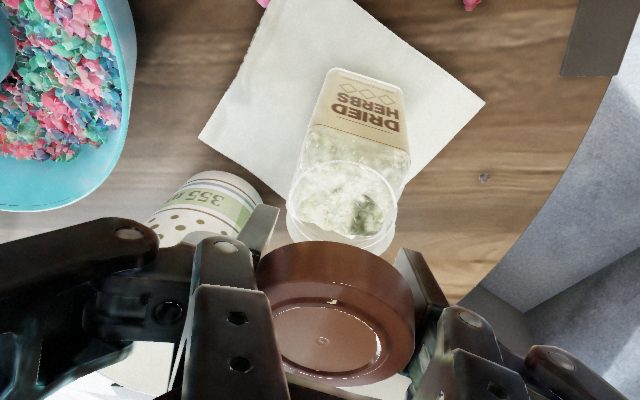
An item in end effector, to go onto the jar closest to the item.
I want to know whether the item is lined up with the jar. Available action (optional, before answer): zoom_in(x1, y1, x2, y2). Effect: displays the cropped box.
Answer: zoom_in(170, 100, 460, 390)
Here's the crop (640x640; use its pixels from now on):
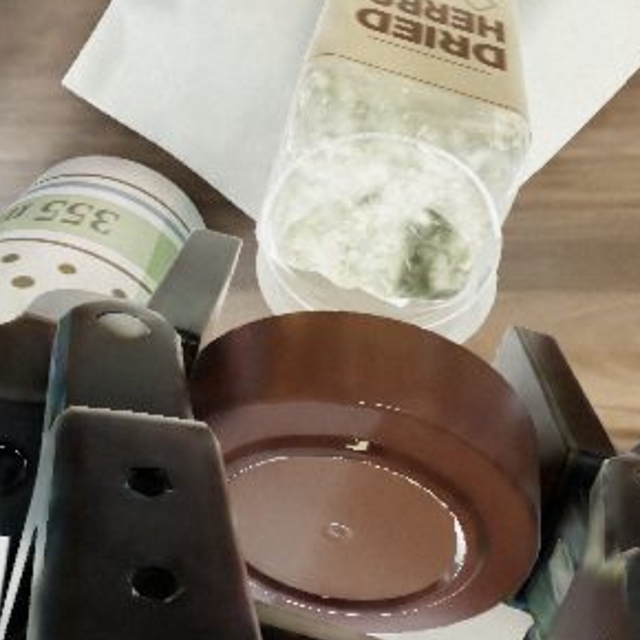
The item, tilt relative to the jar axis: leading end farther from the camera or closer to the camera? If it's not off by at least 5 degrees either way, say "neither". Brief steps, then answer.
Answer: If it were straight, the item would be seen about 49° from end-on
It's seen about 52° from end-on
Its back end leans 52 - 49 = 3° farther from the camera, so its leading end points closer to the camera
So: neither
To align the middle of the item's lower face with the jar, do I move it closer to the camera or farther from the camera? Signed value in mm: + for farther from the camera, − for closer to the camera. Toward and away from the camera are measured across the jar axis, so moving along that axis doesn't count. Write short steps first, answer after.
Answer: Leading end at [350, 444], jar at [375, 278]
Gap along the axis ≈ 36.1 mm
Pushed straight on, it lands at [375, 264]
Its miss has a component of 13.3 px closer to the camera
Scale that way ≈ 5.03 px/mm
Offset = 13.3 / 5.03 = 2.6 mm
So: 2.6
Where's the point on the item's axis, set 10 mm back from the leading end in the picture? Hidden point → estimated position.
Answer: [339, 514]
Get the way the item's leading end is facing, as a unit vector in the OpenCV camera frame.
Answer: [0.14, -0.60, 0.79]
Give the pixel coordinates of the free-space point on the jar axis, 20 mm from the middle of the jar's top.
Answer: [362, 367]
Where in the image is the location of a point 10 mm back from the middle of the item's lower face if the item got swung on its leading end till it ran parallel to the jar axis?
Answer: [341, 512]
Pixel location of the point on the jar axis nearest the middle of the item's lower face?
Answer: [350, 458]
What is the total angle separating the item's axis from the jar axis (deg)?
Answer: 3 degrees
